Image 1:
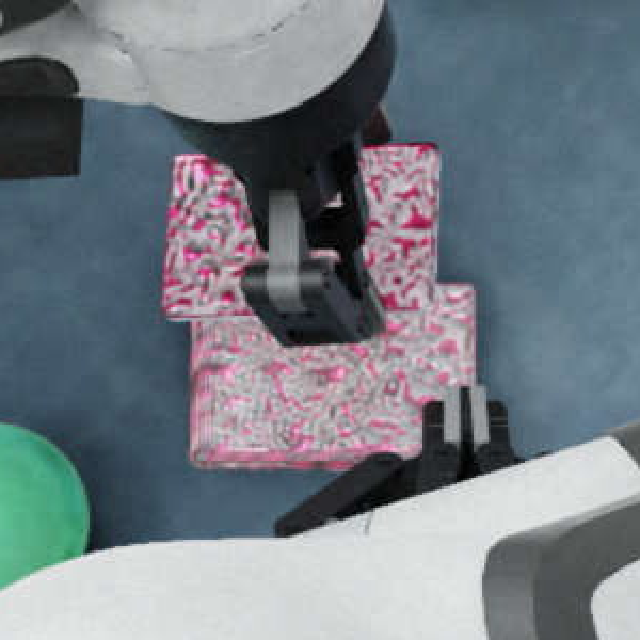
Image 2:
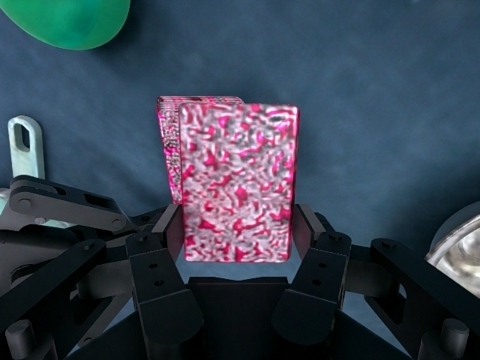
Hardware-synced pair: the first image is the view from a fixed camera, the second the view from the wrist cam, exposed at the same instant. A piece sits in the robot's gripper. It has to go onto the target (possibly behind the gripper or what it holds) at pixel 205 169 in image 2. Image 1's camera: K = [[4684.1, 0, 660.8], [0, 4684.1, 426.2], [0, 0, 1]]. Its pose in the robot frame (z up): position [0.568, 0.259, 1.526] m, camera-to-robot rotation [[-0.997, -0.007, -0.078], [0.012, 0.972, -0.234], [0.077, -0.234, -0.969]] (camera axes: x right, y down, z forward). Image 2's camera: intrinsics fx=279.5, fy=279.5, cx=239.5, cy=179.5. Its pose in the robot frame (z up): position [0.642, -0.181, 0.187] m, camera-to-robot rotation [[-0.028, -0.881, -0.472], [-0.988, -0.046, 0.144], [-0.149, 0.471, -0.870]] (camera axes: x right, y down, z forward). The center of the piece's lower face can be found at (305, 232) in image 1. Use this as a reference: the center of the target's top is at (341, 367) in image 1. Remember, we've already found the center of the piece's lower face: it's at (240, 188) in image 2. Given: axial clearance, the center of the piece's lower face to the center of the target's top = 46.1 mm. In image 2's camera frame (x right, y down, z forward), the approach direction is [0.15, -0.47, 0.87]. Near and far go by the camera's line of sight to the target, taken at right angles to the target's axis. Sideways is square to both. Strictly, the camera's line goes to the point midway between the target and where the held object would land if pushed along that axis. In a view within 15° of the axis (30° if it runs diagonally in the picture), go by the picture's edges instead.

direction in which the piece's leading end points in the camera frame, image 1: [0.13, 0.38, 0.92]
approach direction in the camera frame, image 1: [-0.08, 0.23, 0.97]
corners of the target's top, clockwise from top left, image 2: (156, 107), (244, 108), (246, 222), (174, 217)
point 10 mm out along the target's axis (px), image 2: (201, 176)
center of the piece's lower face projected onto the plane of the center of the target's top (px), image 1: (304, 269)

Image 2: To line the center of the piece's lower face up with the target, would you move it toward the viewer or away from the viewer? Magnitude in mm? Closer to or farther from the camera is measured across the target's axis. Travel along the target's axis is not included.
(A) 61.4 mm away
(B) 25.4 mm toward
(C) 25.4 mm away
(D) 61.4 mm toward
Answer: C

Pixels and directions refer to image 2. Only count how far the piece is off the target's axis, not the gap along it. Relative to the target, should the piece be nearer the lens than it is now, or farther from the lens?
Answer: Farther

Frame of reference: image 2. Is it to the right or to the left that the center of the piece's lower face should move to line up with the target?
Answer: left

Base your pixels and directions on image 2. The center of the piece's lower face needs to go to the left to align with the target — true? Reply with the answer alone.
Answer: yes

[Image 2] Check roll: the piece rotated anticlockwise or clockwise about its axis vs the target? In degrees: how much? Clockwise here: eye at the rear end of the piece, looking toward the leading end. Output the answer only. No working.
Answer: clockwise, 1 degree

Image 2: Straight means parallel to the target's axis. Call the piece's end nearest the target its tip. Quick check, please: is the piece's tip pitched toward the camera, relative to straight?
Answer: No
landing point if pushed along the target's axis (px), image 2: (250, 155)
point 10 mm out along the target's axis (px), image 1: (342, 359)
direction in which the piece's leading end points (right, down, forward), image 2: [0.00, -0.28, 0.96]

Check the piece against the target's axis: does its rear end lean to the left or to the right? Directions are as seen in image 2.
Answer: right

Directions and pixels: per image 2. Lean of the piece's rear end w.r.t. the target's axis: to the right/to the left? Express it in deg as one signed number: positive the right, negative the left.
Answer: 3
